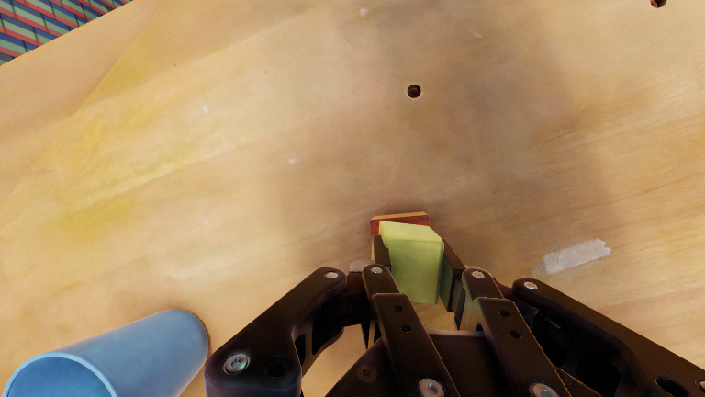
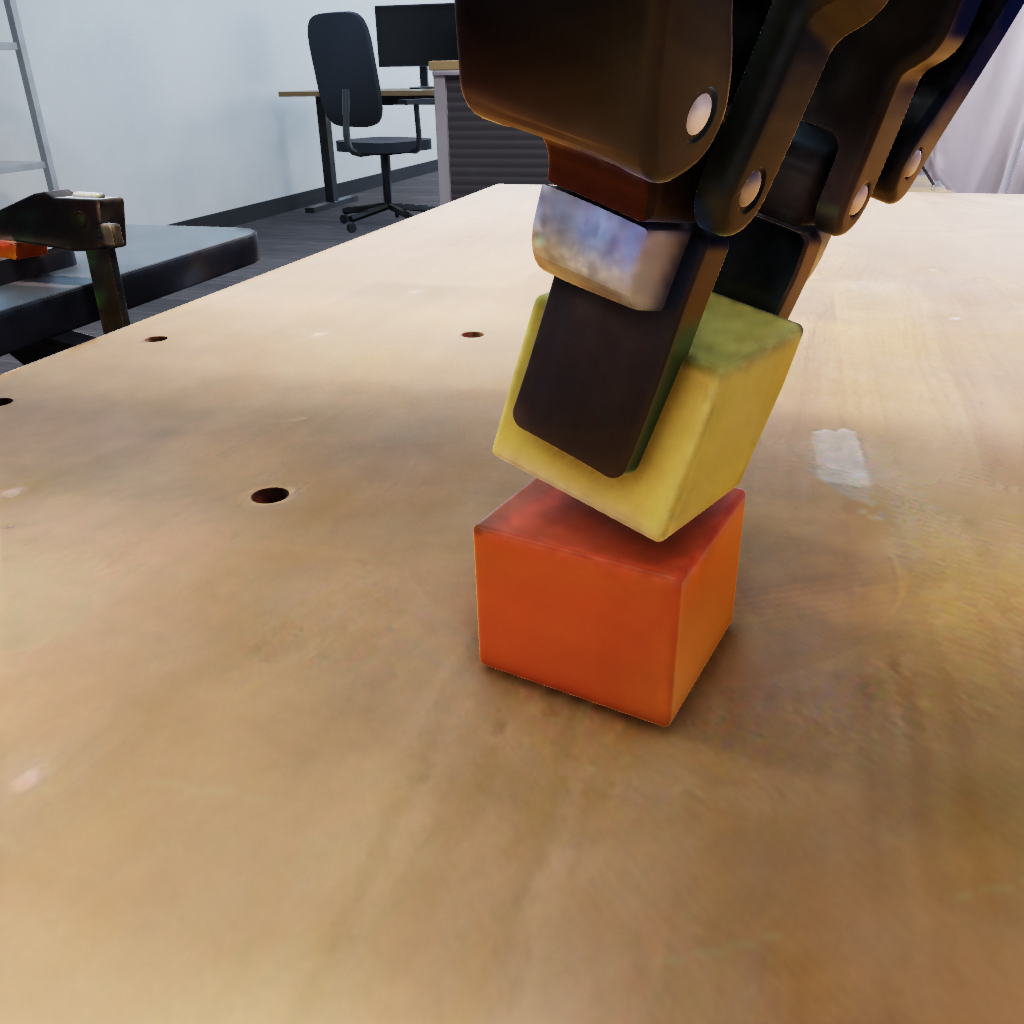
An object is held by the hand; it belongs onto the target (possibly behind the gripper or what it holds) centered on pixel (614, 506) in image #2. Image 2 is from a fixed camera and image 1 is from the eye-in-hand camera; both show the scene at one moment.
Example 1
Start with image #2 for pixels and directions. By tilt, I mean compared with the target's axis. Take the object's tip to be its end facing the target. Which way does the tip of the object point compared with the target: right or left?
Left

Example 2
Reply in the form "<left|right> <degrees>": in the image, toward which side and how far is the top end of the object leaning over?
right 11

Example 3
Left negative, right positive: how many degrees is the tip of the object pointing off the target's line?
-11°

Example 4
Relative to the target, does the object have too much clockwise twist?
Yes.

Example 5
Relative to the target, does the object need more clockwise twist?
No.

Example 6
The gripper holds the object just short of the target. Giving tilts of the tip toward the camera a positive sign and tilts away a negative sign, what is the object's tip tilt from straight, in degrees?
-4°
